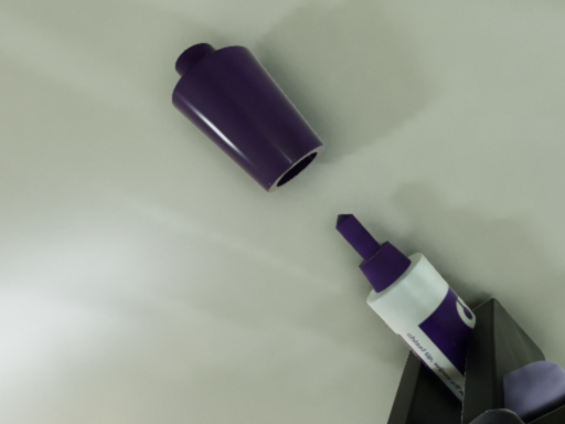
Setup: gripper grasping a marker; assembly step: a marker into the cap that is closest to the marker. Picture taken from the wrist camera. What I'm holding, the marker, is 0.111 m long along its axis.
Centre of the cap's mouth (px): [297, 169]
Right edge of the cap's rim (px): [317, 152]
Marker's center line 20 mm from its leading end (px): [396, 279]
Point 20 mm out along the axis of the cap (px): [360, 237]
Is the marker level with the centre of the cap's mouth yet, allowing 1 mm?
No
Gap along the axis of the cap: 13 mm
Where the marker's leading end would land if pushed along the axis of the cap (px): [297, 170]
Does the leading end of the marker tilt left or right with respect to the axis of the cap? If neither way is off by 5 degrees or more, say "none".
none
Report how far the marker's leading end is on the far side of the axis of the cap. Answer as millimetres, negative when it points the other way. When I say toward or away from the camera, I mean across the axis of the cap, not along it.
2
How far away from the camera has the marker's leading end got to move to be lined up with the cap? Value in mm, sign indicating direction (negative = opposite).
-2
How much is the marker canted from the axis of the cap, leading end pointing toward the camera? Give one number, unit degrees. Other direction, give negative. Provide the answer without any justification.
0
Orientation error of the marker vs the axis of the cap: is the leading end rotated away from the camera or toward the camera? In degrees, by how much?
0 degrees
